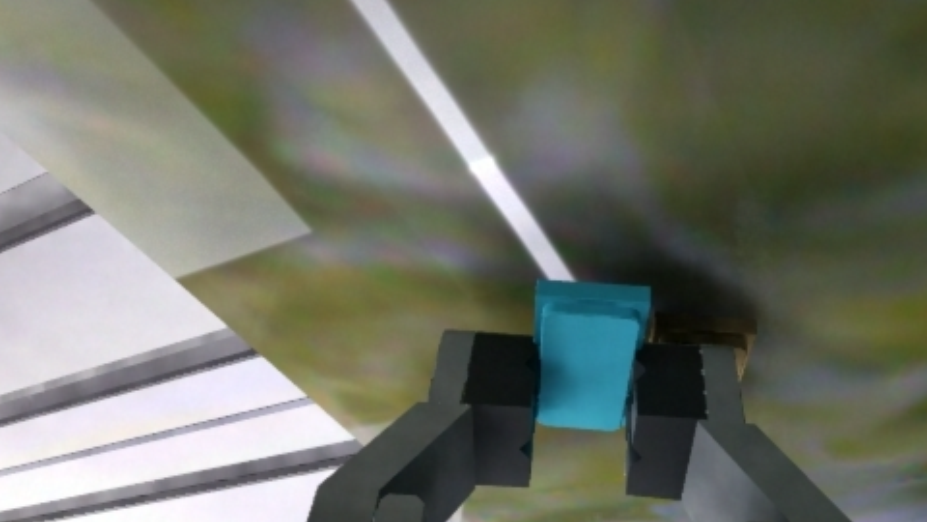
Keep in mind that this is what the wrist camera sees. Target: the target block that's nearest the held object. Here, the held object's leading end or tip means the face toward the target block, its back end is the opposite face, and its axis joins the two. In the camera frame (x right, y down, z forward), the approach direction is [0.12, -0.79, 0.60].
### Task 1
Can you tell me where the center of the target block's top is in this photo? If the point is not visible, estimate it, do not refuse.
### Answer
[682, 423]

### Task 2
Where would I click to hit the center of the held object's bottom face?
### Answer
[585, 350]

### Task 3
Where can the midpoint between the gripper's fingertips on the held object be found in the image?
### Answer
[584, 362]

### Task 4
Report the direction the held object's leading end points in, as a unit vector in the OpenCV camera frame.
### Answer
[0.10, -0.80, 0.60]

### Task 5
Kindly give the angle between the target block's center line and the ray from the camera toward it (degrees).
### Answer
57°

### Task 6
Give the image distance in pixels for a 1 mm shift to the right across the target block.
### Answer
5.8

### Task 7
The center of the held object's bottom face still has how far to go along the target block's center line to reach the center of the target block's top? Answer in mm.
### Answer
4.1 mm

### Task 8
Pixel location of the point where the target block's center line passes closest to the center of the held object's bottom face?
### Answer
[683, 443]

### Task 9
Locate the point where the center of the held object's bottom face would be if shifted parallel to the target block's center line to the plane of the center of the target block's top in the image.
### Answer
[587, 329]

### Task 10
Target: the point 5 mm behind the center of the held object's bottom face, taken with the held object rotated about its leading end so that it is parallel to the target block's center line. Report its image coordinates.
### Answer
[584, 376]

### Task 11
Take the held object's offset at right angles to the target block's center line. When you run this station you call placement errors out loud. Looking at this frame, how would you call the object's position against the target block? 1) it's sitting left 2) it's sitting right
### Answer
1

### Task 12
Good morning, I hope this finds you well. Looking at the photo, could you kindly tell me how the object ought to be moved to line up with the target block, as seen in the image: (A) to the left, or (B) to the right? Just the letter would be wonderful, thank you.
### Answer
B

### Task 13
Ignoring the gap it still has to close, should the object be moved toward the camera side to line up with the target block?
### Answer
No

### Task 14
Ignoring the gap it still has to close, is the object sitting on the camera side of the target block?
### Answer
Yes

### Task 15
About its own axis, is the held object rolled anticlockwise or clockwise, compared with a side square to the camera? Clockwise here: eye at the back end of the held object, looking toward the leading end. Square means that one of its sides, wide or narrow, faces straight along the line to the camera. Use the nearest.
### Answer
clockwise

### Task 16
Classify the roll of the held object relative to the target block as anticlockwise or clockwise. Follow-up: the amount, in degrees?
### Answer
0°

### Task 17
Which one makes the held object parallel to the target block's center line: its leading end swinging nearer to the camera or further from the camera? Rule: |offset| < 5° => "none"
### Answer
none

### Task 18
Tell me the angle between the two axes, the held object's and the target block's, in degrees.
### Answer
1°
